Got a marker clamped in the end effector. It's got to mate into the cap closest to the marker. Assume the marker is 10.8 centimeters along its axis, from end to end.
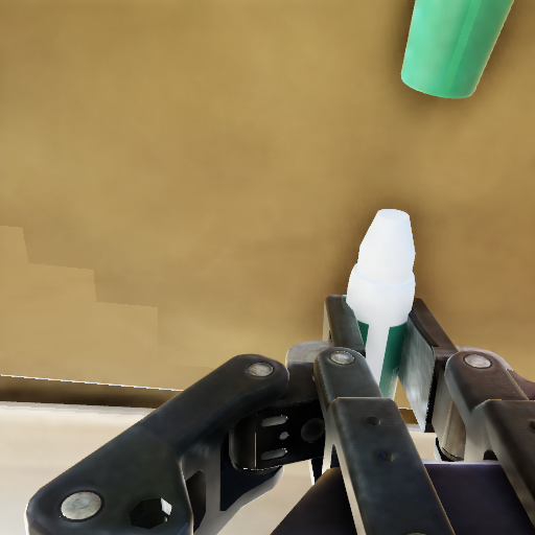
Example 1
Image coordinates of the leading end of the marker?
(393, 214)
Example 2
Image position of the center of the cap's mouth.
(436, 84)
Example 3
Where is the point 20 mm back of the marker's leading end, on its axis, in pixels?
(381, 283)
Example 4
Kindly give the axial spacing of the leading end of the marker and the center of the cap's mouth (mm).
34.5
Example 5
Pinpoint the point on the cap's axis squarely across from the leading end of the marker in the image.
(395, 216)
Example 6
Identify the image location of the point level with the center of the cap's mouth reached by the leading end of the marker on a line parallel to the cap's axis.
(433, 82)
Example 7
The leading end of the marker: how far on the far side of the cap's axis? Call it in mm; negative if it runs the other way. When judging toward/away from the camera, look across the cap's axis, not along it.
0.5
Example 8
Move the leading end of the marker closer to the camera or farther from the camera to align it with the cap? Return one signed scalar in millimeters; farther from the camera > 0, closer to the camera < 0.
-0.5
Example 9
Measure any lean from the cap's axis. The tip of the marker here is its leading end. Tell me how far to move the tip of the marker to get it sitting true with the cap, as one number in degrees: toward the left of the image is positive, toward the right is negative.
-7°
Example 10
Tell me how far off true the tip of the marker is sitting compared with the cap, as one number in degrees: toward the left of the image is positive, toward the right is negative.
7°
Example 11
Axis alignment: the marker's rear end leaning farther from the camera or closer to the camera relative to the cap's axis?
closer
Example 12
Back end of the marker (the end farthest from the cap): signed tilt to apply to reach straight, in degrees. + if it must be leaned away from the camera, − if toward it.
9°
